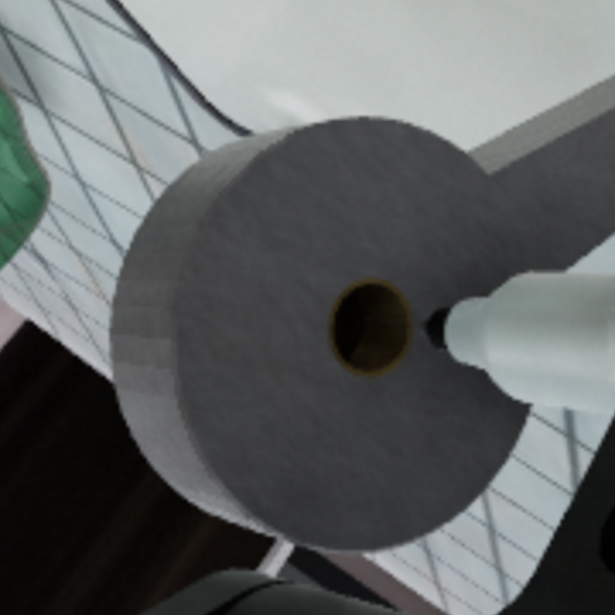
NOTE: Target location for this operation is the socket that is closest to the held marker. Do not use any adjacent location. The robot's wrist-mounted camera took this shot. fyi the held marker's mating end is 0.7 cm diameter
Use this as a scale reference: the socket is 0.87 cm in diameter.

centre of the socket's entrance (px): x=371, y=327
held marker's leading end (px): x=426, y=327
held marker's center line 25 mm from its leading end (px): x=592, y=341
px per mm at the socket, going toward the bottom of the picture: 10.2
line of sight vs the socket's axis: 25.7°
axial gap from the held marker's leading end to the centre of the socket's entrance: 1.8 mm
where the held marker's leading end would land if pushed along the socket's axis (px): x=418, y=327

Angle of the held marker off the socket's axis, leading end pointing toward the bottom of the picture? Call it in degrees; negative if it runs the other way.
-0.5

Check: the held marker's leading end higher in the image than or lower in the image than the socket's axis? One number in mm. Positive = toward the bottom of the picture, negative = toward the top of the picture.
-0.4

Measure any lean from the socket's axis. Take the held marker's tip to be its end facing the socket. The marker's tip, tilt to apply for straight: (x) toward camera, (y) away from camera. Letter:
y

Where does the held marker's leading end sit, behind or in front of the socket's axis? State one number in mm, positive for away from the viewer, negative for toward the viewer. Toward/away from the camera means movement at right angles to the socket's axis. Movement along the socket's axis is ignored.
+5.5

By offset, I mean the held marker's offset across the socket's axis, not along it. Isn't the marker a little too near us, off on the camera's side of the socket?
No
